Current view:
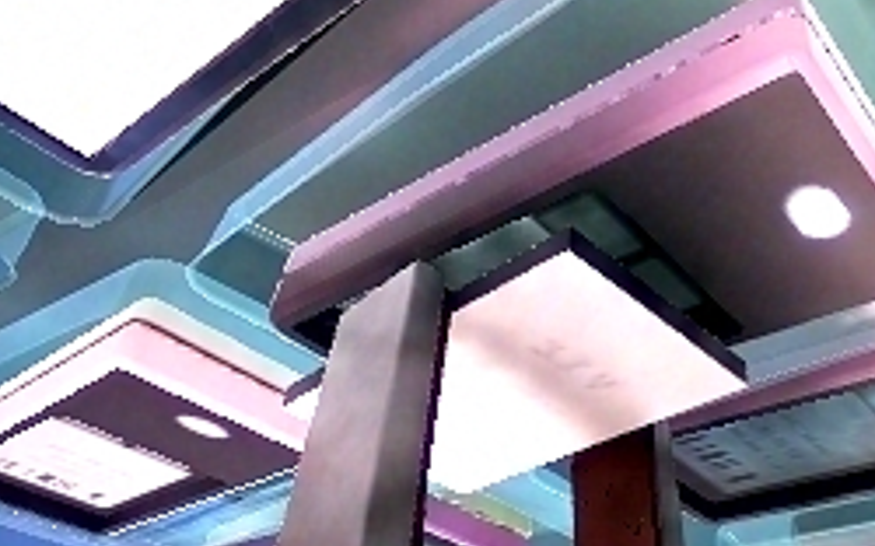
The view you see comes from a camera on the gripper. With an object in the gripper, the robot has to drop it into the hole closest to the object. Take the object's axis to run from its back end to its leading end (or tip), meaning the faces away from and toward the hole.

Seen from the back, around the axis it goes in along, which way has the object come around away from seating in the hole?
Counterclockwise
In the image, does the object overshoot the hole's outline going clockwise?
No.
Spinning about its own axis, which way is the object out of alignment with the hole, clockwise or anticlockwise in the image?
It's out anticlockwise.
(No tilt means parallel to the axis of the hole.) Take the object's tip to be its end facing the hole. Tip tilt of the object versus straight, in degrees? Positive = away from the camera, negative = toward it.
+2°
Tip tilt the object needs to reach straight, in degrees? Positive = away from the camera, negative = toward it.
-2°
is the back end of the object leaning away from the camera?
no
